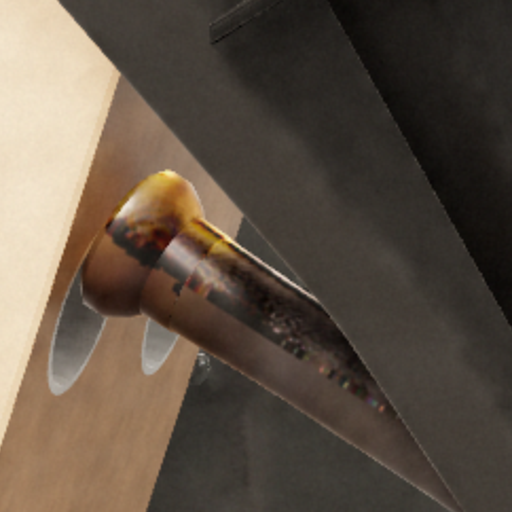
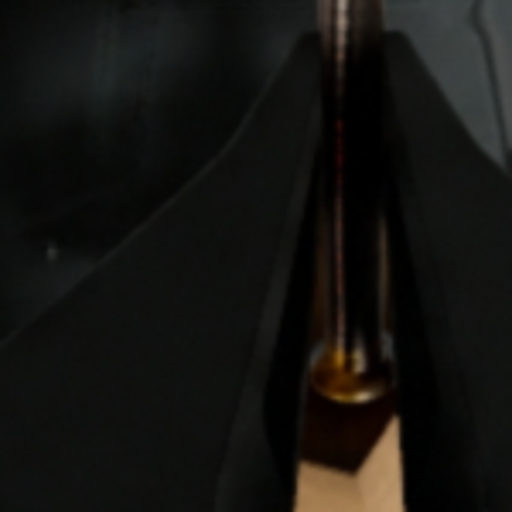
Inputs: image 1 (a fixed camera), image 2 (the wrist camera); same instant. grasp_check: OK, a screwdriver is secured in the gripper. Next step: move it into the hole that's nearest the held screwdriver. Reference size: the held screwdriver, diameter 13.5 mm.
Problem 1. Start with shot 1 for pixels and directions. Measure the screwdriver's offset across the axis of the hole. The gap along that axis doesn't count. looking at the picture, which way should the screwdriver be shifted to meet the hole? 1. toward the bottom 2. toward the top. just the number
1

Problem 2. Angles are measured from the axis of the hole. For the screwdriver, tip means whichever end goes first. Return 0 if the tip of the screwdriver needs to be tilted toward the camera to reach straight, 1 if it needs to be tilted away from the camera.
0

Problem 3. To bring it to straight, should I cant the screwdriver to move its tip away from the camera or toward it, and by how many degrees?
Tip toward the camera, 3.1°

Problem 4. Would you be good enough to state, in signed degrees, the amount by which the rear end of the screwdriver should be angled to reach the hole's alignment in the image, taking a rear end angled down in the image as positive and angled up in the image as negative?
-13.0°

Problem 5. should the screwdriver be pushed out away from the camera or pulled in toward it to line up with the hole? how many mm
pushed out away from the camera, 5 mm
